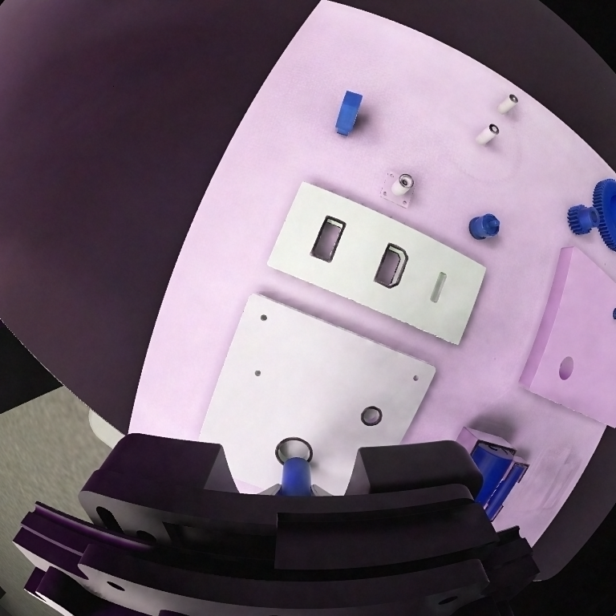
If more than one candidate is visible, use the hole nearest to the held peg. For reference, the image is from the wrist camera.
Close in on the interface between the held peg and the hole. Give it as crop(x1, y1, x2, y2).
crop(230, 420, 330, 520)
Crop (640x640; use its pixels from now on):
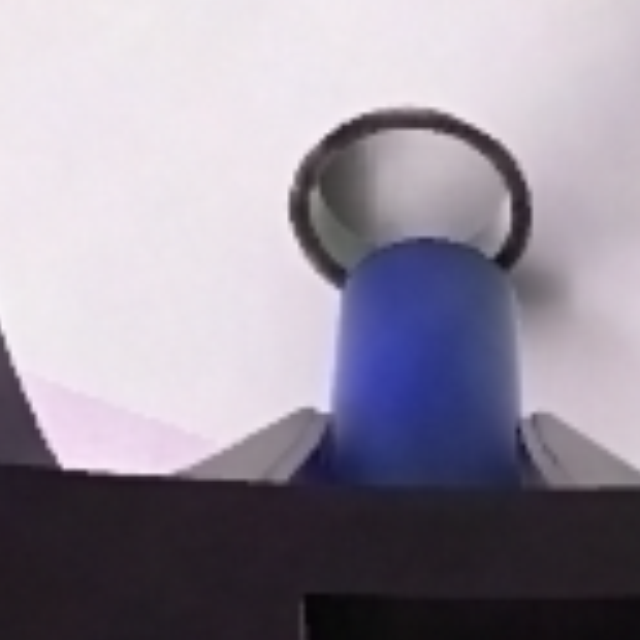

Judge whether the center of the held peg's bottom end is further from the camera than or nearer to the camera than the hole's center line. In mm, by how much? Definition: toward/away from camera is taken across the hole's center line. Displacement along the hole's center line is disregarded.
Further, 7.8 mm

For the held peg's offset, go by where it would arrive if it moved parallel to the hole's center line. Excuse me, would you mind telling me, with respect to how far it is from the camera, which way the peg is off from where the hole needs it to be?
Too far from the camera

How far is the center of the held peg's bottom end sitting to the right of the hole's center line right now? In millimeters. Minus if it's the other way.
1.9

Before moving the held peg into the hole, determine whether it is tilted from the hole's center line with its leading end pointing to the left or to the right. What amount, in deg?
0°
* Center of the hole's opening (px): (410, 214)
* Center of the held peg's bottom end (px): (428, 307)
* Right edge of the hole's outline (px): (512, 217)
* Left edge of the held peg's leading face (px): (339, 303)
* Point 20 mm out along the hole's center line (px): (404, 335)
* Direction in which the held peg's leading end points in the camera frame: [-0.02, -0.07, 1.00]
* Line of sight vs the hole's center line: 31°
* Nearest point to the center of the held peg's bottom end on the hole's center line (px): (409, 235)
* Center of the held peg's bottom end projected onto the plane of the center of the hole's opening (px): (429, 285)
